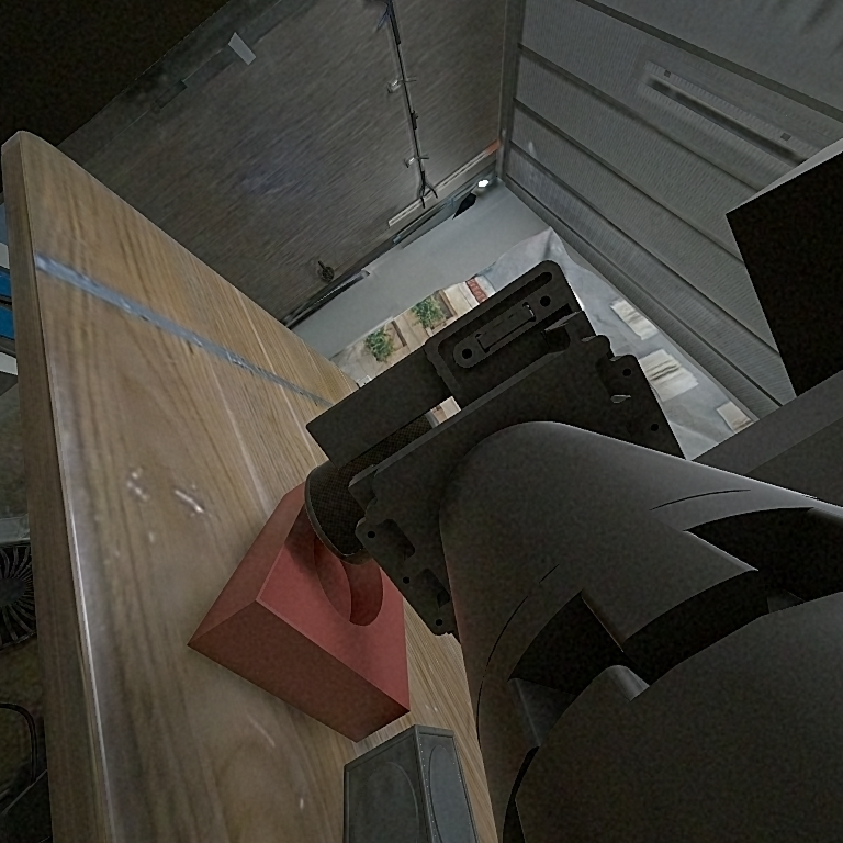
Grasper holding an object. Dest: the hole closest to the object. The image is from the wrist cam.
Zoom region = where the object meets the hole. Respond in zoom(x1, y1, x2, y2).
zoom(130, 350, 430, 650)
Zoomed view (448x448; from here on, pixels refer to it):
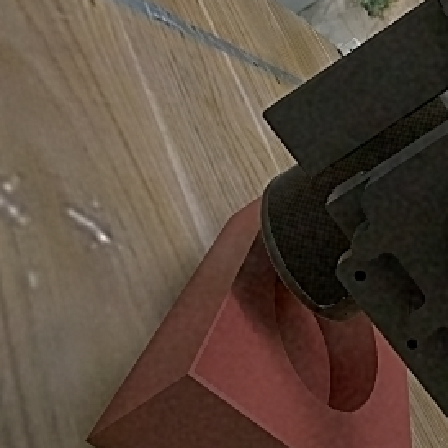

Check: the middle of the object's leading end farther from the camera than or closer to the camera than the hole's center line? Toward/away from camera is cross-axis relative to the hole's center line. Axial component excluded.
closer

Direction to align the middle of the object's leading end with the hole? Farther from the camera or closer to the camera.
farther

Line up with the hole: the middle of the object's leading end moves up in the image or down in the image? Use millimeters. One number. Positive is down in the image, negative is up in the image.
37.3

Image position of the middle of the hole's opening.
(331, 320)

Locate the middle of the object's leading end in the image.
(313, 245)

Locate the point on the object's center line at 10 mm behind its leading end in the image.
(329, 235)

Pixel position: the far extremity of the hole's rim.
(360, 294)

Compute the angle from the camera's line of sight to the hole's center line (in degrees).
59.2°

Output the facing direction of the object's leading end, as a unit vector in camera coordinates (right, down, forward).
[-0.83, 0.55, 0.06]

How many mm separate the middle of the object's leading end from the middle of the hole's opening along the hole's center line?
20.4 mm

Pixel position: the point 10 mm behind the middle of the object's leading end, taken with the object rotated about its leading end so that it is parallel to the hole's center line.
(329, 234)

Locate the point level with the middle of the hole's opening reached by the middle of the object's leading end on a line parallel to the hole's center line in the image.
(282, 266)
